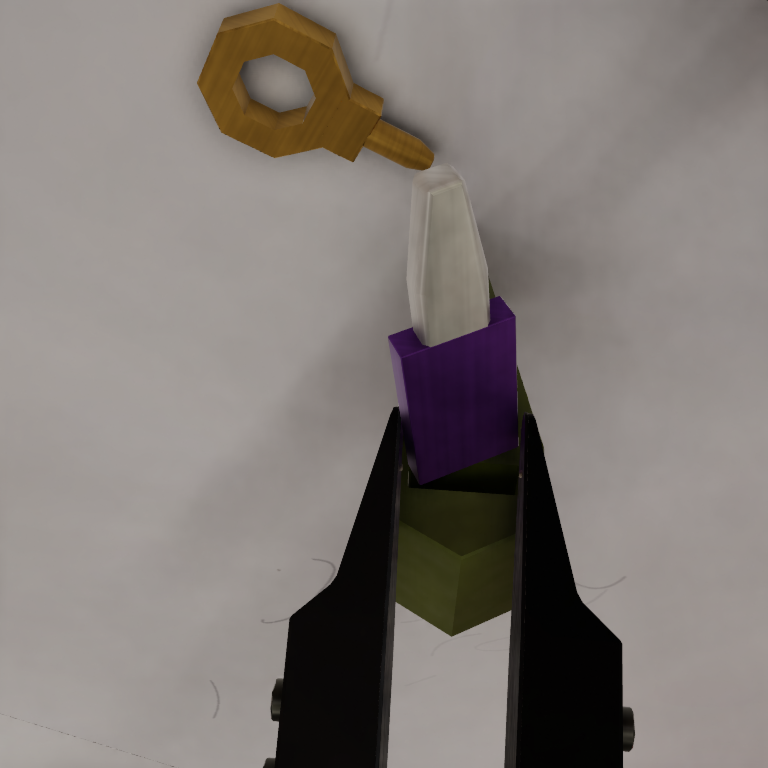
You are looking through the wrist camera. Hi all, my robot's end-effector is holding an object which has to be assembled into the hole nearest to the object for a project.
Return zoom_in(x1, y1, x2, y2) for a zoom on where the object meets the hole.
zoom_in(190, 100, 610, 520)
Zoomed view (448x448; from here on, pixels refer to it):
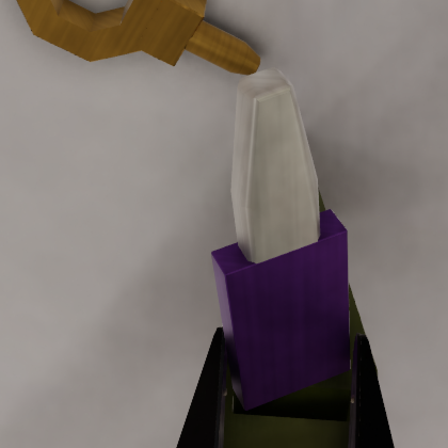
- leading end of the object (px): (291, 379)
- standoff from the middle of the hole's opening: 6 mm
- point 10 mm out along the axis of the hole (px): (296, 360)
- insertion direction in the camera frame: [0.00, 0.67, 0.74]
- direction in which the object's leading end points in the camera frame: [0.12, 0.69, 0.72]
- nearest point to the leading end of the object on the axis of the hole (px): (294, 378)

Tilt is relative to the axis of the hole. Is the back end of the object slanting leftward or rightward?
It slants leftward.

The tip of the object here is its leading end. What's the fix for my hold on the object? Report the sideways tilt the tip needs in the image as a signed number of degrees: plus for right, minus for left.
-7°
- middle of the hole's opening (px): (292, 401)
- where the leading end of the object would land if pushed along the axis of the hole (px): (289, 402)

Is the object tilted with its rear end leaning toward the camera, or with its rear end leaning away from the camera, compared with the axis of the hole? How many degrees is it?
1 deg away

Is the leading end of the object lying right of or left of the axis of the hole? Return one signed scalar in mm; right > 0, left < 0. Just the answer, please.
0

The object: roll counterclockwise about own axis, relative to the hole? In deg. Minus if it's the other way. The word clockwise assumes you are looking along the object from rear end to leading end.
+26

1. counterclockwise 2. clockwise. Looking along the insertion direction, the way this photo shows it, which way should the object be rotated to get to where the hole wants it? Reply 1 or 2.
2

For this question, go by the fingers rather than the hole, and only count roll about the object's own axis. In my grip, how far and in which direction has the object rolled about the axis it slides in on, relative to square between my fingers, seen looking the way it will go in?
27° counterclockwise

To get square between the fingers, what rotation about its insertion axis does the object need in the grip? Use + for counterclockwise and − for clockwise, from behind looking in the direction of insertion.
-27°
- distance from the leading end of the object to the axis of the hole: 0 mm
